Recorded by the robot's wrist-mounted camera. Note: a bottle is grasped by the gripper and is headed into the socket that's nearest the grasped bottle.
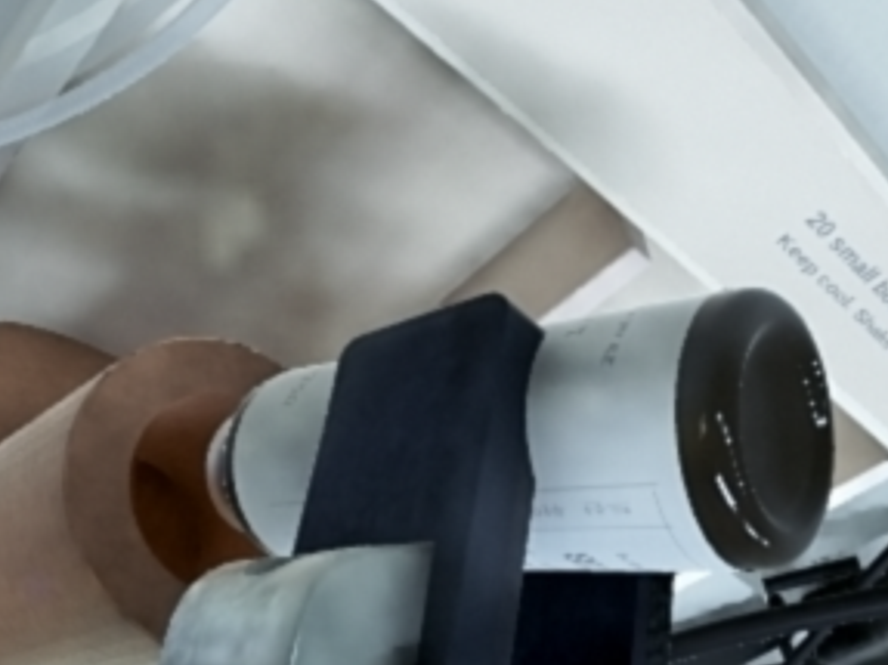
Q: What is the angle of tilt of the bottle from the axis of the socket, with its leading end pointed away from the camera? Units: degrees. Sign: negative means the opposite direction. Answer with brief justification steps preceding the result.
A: If it were straight, the bottle would be seen about 35° from end-on
It's seen about 37° from end-on
Its rear end leans 37 - 35 = 2° away from the camera, so its leading end points towards the camera
=> -2
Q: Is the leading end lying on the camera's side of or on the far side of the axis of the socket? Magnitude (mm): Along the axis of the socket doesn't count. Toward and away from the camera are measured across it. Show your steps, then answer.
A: Leading end at (260, 472), socket at (230, 493)
Gap along the axis ≈ 13.1 mm
Pushed straight in, it lands at (208, 494)
Its miss has a component of 20.5 px towards the camera
Scale that way ≈ 6.35 px/mm
Offset = 20.5 / 6.35 = 3.2 mm
=> camera's side, 3.2 mm
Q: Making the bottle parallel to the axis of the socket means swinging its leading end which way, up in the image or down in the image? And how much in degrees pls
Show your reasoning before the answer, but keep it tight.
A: Leading end at (260, 472)
50 mm back along its center line: (586, 444)
If it were straight, that would be at (548, 348)
The difference has a component of 103.4 px down in the image
At about 10.65 px/mm, that's 103.4 / 10.65 = 9.7 mm
Its rear end leans asin(9.7 / 50) = 11° that way, so its leading end points up in the image
=> down, 11 deg
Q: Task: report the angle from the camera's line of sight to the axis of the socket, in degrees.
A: 33 deg
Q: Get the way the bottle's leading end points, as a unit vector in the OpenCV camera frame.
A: [-0.77, 0.05, 0.64]
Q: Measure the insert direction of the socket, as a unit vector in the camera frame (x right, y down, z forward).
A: [-0.69, 0.23, 0.69]
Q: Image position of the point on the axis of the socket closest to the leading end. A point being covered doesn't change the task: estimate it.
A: (282, 472)
